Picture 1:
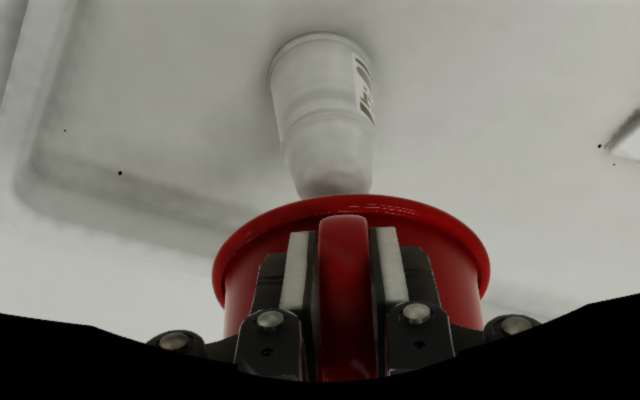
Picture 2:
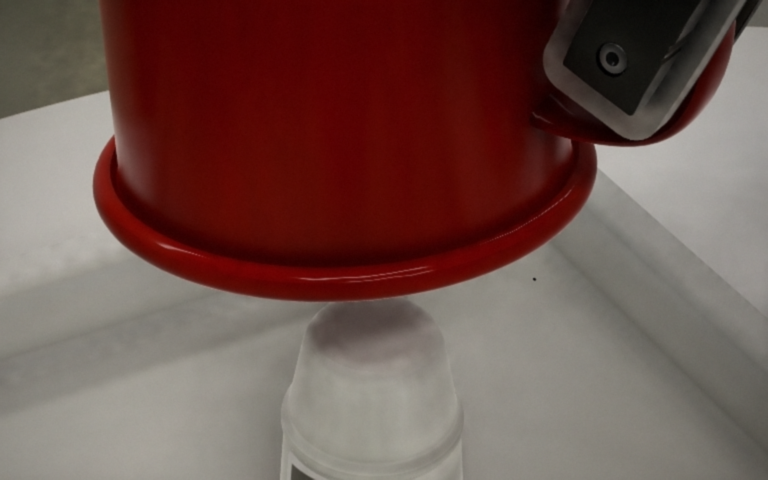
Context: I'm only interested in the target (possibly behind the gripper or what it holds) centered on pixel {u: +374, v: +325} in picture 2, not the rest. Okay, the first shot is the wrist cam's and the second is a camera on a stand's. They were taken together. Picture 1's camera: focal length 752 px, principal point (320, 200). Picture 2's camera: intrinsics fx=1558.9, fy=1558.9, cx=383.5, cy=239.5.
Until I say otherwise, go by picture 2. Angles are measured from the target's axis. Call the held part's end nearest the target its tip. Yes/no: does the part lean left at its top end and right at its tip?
yes
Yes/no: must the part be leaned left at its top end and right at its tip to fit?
no
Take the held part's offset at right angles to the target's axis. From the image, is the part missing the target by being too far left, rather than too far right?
Yes
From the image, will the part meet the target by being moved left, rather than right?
No
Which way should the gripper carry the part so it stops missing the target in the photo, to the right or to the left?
It should carry it to the right.
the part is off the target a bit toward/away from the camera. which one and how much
away, 1.4 mm
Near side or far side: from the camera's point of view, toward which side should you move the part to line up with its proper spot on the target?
Near side
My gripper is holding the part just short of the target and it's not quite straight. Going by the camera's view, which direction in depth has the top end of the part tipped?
Away from the camera
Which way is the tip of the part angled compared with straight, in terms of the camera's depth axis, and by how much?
Toward the camera, 6.2°
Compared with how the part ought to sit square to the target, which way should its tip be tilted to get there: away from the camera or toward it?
Away from the camera
